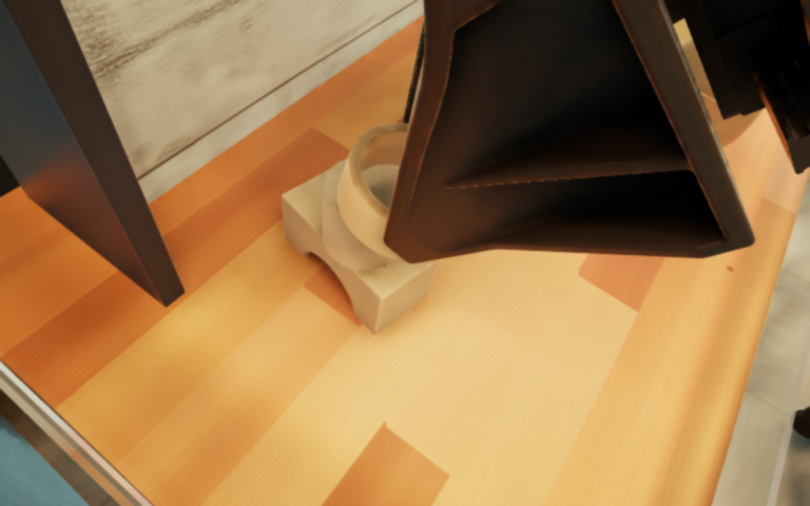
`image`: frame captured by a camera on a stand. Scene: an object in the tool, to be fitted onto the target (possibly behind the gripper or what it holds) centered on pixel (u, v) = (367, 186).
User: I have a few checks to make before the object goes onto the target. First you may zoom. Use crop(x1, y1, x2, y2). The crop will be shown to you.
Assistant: crop(270, 130, 520, 380)
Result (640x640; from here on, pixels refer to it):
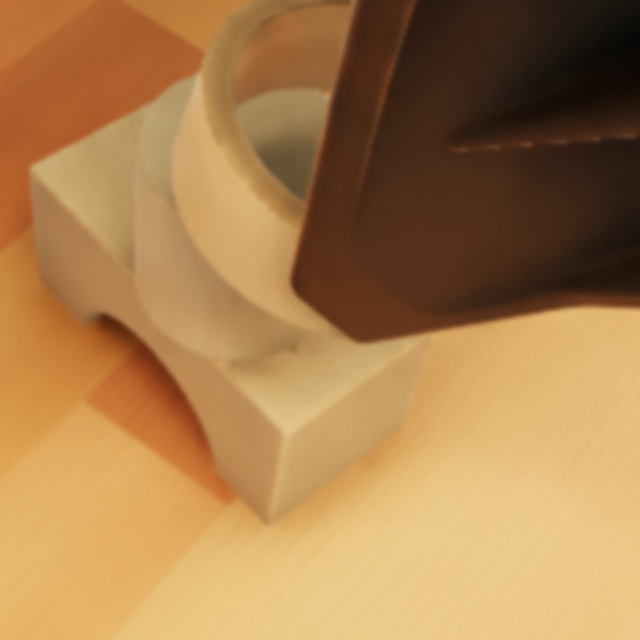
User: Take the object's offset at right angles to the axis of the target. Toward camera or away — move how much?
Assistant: 12.3 mm away from the camera.
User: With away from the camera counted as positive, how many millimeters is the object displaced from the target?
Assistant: -12.3 mm
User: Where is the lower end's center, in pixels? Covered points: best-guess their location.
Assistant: (337, 196)
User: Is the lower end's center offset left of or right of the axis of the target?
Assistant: right
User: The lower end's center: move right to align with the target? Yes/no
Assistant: no
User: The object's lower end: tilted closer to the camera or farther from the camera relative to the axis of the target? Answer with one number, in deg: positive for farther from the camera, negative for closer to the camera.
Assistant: +0.8
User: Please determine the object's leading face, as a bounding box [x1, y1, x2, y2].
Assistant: [170, 67, 491, 341]
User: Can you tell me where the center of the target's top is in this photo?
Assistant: (249, 145)
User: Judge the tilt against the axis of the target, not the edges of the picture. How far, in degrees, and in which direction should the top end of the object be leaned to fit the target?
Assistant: 11.2° to the left
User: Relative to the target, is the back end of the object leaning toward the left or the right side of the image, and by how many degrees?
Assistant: Toward the right side, 11.2 degrees
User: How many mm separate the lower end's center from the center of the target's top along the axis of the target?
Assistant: 7.0 mm
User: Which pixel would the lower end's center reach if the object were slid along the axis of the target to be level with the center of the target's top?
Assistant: (330, 233)
